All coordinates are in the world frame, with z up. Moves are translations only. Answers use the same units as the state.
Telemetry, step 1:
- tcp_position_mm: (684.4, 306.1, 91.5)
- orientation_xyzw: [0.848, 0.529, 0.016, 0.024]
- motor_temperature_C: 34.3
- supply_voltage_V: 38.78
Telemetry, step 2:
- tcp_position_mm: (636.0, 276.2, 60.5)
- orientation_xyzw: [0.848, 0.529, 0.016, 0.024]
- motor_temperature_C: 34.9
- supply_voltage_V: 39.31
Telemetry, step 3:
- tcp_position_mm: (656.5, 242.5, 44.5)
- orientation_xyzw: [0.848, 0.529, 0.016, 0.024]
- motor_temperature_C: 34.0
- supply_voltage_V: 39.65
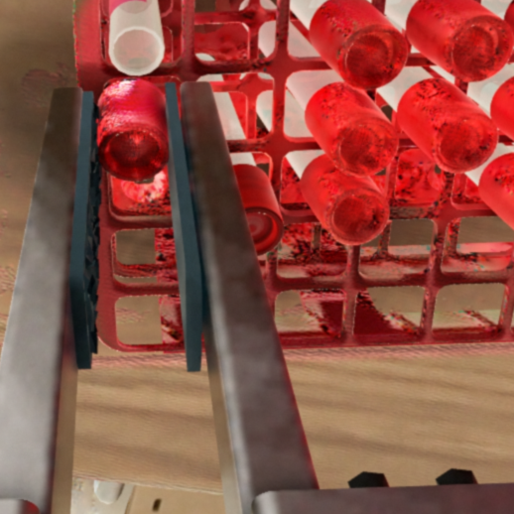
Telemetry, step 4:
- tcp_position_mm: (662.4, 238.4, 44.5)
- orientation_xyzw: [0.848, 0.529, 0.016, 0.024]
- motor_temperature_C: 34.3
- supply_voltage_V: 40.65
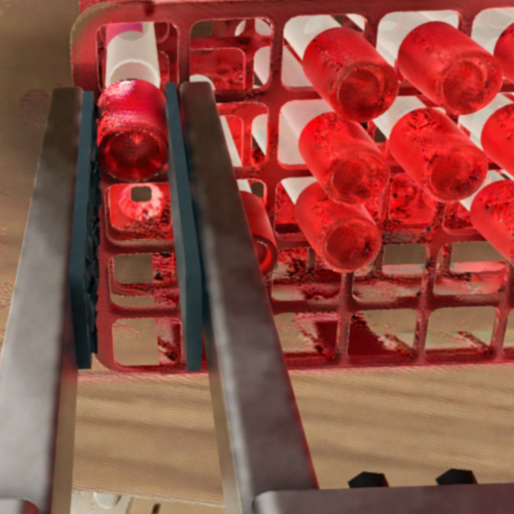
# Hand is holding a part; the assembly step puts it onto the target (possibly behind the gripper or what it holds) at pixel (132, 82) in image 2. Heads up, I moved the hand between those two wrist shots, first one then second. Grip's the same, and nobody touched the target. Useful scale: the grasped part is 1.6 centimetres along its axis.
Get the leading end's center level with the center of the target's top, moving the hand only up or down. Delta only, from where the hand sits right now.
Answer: (0.0, 0.0, -1.5)
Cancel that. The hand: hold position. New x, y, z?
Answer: (662.4, 238.4, 44.5)
